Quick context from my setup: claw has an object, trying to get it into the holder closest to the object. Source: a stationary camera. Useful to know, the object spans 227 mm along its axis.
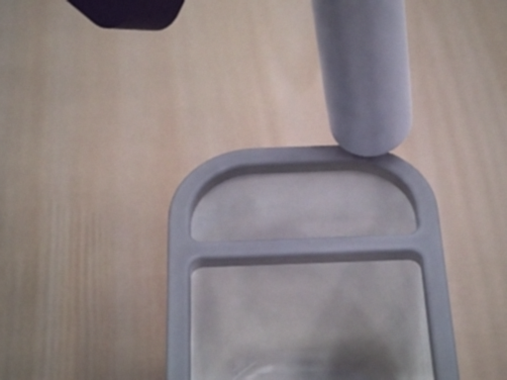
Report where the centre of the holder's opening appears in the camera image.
(302, 198)
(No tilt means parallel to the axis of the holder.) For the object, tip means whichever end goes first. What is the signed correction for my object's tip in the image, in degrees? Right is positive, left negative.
-5.3°
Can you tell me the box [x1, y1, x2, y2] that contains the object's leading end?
[330, 92, 412, 158]
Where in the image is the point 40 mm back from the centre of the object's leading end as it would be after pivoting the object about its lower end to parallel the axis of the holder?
(375, 28)
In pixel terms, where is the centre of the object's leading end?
(370, 124)
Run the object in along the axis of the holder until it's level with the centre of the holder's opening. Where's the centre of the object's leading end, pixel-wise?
(370, 135)
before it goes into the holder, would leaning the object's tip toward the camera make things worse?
no
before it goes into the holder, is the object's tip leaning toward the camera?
no
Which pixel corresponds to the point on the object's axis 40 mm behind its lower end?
(361, 38)
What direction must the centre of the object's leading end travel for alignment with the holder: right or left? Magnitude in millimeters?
left, 20 mm
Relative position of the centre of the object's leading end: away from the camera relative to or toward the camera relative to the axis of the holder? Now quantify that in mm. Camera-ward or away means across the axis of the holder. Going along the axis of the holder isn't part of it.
away, 24 mm
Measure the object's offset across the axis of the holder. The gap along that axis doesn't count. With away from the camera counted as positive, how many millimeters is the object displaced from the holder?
24 mm
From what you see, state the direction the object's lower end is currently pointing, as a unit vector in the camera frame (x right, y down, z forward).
[0.13, 0.56, 0.82]
